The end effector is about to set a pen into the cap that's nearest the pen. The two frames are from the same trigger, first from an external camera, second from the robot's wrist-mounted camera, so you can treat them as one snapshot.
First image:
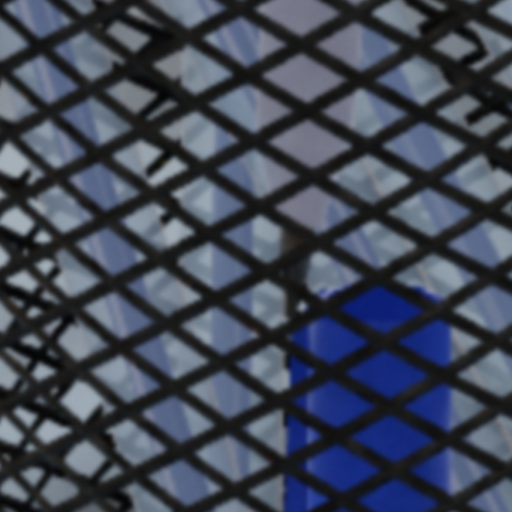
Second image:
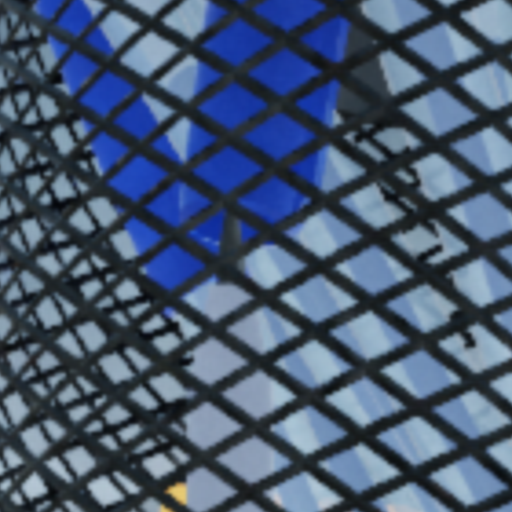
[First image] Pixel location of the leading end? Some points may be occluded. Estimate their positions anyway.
[291, 316]
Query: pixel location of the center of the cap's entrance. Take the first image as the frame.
[380, 303]
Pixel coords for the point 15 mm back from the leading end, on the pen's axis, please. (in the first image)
[307, 88]
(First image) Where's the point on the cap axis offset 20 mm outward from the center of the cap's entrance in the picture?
[382, 16]
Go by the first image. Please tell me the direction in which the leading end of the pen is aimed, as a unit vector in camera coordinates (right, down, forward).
[-0.06, 1.00, 0.05]
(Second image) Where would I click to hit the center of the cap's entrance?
[236, 227]
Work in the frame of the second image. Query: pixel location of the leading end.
[231, 198]
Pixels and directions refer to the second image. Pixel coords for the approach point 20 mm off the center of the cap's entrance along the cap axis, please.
[202, 481]
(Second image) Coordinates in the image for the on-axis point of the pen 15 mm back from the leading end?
[230, 414]
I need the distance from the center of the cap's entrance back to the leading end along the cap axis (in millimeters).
1.7 mm
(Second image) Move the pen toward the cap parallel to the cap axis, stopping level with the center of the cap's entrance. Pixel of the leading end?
[234, 174]
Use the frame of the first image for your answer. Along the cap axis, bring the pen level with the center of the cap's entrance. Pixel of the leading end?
[291, 341]
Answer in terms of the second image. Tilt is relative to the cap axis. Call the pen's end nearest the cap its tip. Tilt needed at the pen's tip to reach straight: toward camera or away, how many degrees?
Away, 14°
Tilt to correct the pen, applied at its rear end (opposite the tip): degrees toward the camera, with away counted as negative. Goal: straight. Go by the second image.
14°
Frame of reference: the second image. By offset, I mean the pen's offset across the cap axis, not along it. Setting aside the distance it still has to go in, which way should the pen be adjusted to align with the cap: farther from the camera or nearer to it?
Farther
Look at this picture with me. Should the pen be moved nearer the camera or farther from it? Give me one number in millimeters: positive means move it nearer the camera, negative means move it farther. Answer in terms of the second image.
-9.4 mm
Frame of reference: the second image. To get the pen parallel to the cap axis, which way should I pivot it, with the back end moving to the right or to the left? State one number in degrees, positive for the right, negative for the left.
-8
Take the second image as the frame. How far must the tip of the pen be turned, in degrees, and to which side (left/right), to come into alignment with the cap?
8 degrees, right
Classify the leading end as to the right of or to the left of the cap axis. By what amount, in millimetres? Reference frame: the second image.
left, 0.7 mm
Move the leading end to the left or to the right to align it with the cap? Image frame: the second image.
right
